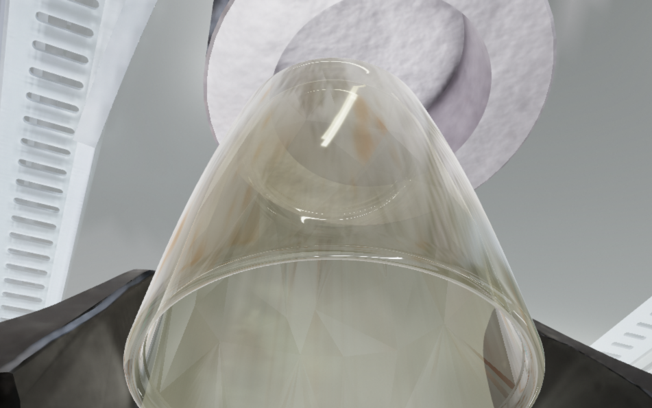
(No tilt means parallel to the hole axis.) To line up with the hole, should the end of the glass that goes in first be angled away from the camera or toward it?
toward
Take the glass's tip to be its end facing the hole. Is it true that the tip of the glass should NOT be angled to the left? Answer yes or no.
no
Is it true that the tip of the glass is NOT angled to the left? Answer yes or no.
yes
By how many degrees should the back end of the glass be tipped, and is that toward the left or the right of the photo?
5.2°, toward the right.
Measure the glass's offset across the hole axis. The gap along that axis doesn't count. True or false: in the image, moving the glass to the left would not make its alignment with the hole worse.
False
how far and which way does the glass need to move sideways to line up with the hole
16.7 mm right
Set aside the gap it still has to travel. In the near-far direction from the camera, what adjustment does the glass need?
Move it farther from the camera.
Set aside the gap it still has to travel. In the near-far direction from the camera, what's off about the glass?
It's too near the camera.
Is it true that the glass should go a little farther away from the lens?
Yes
